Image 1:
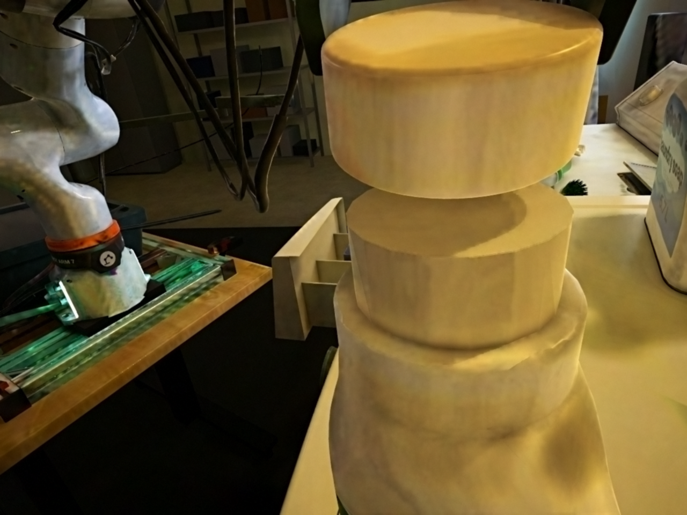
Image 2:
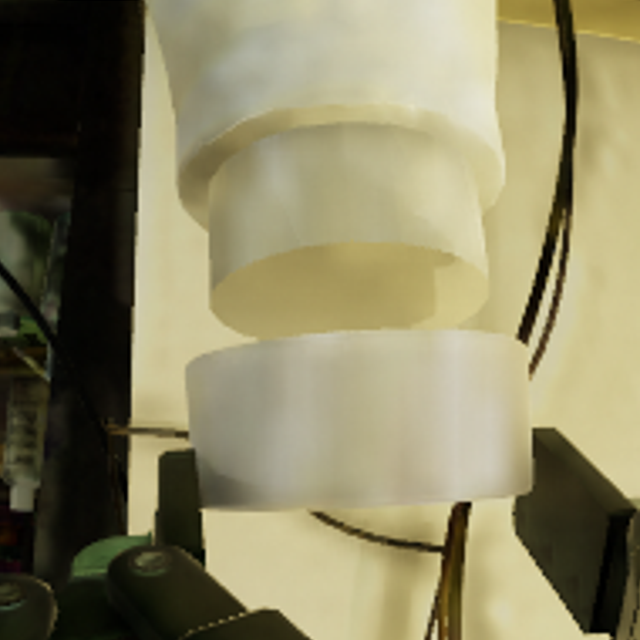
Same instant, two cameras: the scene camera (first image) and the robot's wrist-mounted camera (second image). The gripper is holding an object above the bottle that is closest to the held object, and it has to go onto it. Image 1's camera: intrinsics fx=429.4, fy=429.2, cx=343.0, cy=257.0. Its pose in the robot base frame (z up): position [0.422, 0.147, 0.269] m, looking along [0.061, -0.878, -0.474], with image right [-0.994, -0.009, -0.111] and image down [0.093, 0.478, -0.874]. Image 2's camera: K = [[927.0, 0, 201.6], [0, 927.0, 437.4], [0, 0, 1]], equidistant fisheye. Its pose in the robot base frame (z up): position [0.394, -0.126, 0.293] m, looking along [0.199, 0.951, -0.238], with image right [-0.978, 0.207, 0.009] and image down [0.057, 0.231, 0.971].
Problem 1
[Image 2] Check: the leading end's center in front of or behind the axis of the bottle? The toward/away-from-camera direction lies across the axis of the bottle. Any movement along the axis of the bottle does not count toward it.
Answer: In front
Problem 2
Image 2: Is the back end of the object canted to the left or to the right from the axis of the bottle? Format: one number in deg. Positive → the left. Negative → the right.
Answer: -0.4
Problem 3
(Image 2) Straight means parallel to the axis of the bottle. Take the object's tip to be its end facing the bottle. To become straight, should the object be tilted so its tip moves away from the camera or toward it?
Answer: It should be tilted so its tip moves away from the camera.
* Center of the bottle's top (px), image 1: x=453, y=205
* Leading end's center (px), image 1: x=446, y=138
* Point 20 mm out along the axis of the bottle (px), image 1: x=454, y=126
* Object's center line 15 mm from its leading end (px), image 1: x=449, y=79
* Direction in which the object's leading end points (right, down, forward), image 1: [0.11, 0.76, 0.64]
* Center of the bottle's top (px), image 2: x=351, y=302
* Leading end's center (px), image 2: x=355, y=354
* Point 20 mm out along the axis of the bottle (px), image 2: x=356, y=400
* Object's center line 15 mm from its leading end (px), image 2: x=360, y=437
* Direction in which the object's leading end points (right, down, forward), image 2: [-0.05, -1.00, 0.04]
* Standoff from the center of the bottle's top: 14.5 mm
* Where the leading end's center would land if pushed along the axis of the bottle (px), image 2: x=350, y=280
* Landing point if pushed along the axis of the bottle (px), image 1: x=446, y=190
